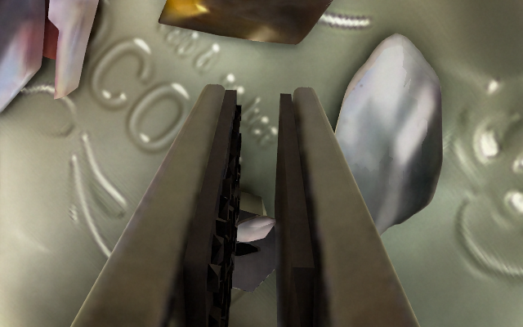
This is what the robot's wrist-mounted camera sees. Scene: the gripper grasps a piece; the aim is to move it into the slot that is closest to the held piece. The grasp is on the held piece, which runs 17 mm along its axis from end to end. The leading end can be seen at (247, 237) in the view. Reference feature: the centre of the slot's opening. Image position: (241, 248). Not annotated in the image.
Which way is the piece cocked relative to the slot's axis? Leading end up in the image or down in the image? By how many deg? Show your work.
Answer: Leading end at (247, 237)
10 mm back along its center line: (253, 227)
If it were straight, that would be at (248, 236)
The difference has a component of 8.3 px up in the image
At about 5.32 px/mm, that's 8.3 / 5.32 = 1.6 mm
Its back end leans asin(1.6 / 10) = 9° that way, so its leading end points down in the image
Answer: 9° down

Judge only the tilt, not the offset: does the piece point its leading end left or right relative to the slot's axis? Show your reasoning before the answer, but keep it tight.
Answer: Leading end at (247, 237)
10 mm back along its center line: (253, 227)
If it were straight, that would be at (248, 236)
The difference has a component of 4.9 px right
At about 5.26 px/mm, that's 4.9 / 5.26 = 0.9 mm
Its back end leans asin(0.9 / 10) = 5° that way, so its leading end points left
Answer: left

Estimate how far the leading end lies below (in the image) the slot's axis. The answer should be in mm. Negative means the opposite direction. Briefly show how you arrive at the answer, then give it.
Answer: Leading end at (247, 237), slot at (241, 248)
Gap along the axis ≈ 0.7 mm
Pushed straight in, it lands at (246, 238)
Its miss has a component of 10.9 px up in the image
Scale that way ≈ 4.81 px/mm
Offset = 10.9 / 4.81 = 2.3 mm
Answer: -2.3

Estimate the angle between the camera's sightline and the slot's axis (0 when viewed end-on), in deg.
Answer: 1

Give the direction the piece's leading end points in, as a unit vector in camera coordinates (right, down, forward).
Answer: [-0.16, 0.34, 0.93]

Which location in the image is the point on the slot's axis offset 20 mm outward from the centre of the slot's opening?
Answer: (243, 247)

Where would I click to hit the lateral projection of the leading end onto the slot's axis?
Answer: (241, 248)
